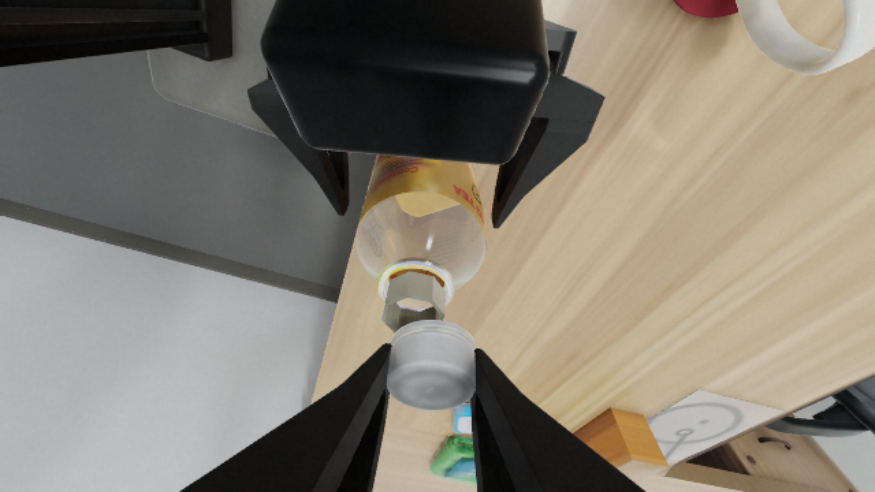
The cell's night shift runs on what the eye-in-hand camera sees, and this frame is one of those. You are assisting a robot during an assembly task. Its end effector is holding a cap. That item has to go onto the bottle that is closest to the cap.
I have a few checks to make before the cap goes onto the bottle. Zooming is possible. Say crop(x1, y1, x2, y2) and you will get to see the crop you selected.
crop(370, 260, 560, 450)
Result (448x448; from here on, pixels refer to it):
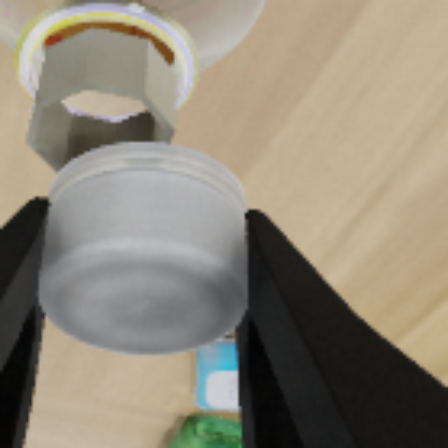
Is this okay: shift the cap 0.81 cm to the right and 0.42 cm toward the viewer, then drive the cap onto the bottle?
No. That move goes the wrong way. Move the cap 0.81 cm to the left and 0.42 cm toward the viewer. Then push it straight on.
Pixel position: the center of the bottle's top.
(99, 136)
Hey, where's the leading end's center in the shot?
(147, 206)
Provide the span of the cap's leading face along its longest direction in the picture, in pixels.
199
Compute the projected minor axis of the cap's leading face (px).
119
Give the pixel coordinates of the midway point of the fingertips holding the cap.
(145, 236)
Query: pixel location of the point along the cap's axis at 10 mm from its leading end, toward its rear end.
(144, 267)
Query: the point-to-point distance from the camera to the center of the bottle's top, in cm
11.9 cm
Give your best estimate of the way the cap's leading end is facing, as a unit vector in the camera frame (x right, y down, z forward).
[0.03, -0.60, 0.80]
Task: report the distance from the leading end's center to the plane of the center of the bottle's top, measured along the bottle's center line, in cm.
0.92
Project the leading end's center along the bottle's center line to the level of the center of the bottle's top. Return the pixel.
(149, 157)
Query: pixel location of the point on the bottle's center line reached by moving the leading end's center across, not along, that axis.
(94, 185)
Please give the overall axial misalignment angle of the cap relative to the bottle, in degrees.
1
